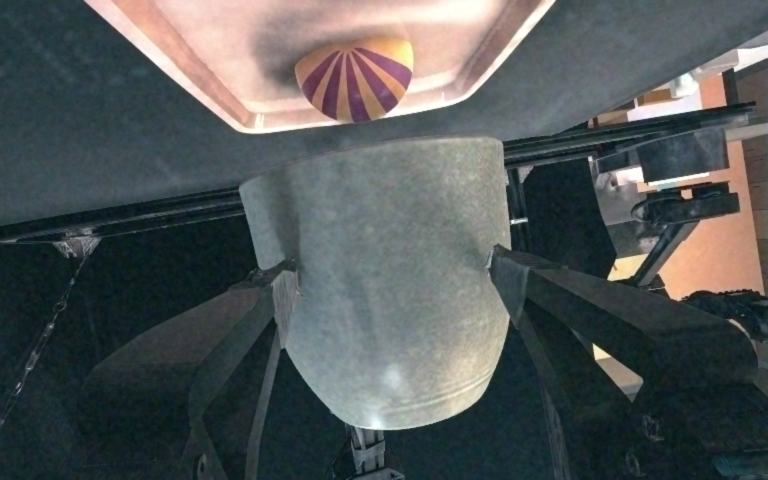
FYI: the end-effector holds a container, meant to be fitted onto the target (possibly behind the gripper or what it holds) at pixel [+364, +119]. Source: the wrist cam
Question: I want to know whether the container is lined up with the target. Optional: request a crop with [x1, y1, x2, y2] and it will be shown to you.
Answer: [190, 0, 620, 430]
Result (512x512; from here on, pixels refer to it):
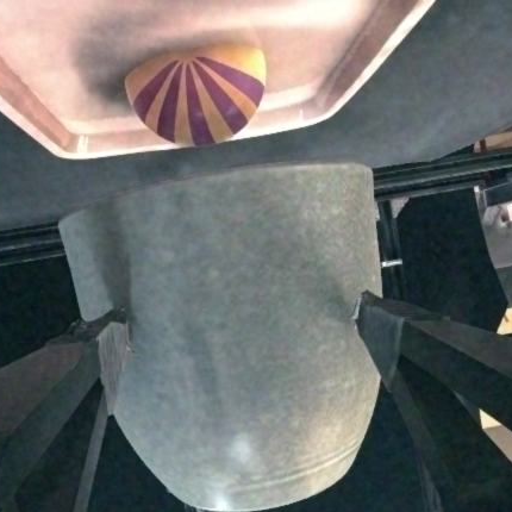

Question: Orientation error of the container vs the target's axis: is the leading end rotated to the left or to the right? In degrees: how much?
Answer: 0°

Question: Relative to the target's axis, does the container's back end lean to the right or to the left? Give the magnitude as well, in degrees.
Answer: 0°

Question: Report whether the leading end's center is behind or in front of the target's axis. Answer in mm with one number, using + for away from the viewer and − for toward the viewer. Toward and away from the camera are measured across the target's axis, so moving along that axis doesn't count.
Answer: 1.6

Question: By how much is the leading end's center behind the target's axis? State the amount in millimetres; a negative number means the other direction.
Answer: 1.6

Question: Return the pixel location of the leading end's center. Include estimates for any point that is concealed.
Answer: (217, 200)

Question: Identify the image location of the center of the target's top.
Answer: (207, 142)

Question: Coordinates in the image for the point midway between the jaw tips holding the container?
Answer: (243, 312)

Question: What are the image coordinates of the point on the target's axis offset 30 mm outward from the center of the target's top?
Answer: (220, 215)

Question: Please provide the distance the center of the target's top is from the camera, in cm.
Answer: 20.9 cm

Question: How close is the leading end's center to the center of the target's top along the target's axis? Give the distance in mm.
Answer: 23.7 mm

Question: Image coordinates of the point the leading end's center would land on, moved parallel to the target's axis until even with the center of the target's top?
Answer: (207, 143)
